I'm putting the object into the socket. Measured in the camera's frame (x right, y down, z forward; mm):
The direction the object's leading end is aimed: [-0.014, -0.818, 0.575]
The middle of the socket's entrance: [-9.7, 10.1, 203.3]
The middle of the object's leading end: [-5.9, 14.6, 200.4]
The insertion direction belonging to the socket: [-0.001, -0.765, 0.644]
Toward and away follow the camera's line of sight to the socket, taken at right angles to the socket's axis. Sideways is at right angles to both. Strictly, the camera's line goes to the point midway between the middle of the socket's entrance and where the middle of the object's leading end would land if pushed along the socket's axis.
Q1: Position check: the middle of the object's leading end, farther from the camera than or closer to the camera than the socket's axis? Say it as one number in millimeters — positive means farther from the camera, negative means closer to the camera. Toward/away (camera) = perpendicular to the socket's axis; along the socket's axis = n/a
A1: 0
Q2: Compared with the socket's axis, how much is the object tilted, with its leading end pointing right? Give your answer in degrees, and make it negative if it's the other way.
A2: -1
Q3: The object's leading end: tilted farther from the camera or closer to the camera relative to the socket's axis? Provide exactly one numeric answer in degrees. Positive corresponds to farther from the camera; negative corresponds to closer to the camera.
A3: -5
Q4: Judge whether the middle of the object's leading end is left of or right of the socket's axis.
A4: Right
